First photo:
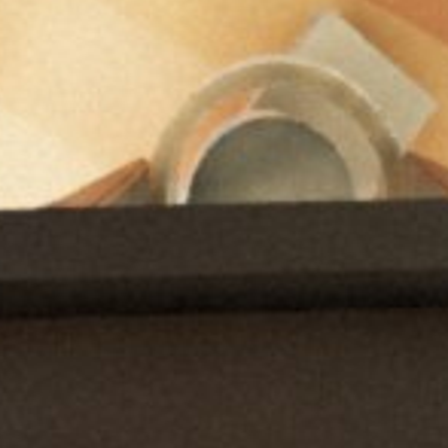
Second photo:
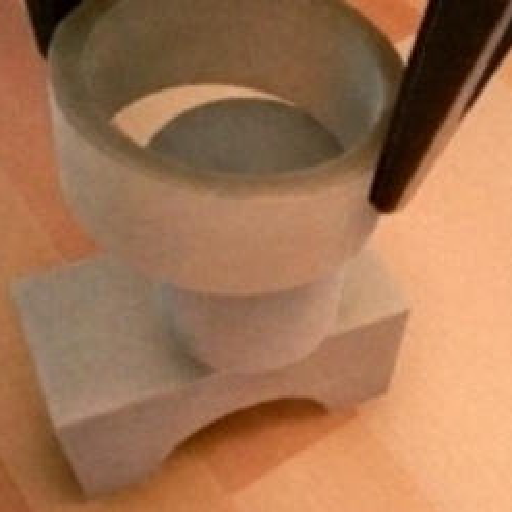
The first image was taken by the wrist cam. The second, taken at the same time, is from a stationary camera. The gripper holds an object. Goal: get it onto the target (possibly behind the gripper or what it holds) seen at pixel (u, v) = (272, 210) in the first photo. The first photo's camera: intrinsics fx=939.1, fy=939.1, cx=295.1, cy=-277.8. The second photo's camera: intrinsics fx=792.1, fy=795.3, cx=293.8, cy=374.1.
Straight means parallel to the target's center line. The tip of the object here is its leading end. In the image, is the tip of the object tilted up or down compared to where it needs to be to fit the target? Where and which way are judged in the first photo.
up

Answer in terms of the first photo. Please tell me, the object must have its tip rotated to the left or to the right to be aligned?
To the left.

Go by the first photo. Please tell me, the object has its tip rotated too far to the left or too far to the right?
Too far to the right.

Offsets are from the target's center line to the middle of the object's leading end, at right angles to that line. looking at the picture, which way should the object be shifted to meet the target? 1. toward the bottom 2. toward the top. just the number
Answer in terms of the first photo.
1

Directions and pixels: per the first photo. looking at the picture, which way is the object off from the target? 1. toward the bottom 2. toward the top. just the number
2

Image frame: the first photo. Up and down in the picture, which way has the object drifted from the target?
Up
